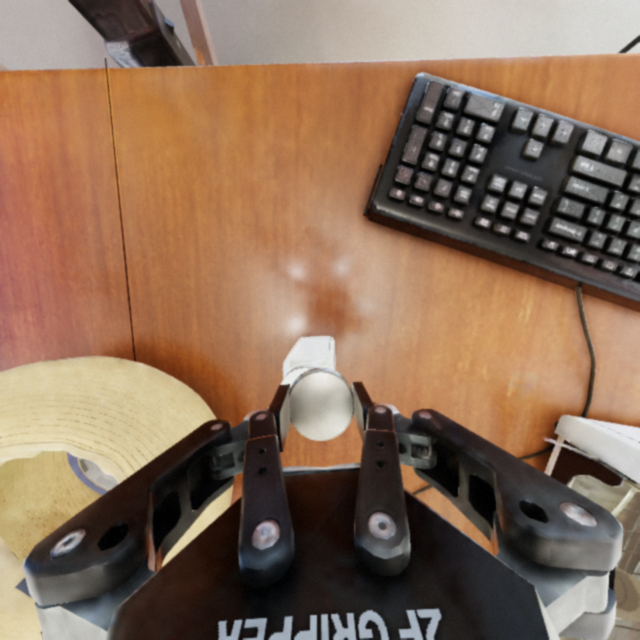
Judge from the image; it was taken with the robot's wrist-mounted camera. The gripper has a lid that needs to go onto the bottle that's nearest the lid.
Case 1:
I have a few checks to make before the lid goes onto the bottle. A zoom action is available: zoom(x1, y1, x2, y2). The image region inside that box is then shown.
zoom(240, 290, 410, 460)
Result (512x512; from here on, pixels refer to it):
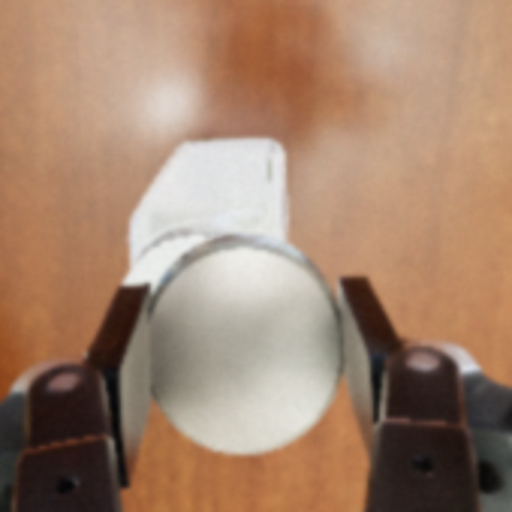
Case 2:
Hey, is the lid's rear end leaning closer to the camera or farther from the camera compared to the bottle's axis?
closer
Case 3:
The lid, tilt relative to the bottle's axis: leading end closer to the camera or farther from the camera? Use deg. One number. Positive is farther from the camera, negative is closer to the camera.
16.8
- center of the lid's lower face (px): [243, 334]
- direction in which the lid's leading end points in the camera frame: [0.00, 0.13, 0.99]
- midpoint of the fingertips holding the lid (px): [242, 320]
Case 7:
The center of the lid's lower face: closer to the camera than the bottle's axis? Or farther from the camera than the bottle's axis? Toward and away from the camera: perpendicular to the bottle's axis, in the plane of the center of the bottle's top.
closer
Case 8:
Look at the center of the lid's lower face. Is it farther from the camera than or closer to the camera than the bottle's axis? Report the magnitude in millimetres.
3.3 mm closer
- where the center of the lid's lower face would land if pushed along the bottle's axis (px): [245, 319]
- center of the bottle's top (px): [197, 323]
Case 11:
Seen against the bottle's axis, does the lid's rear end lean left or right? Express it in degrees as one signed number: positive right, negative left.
0.5
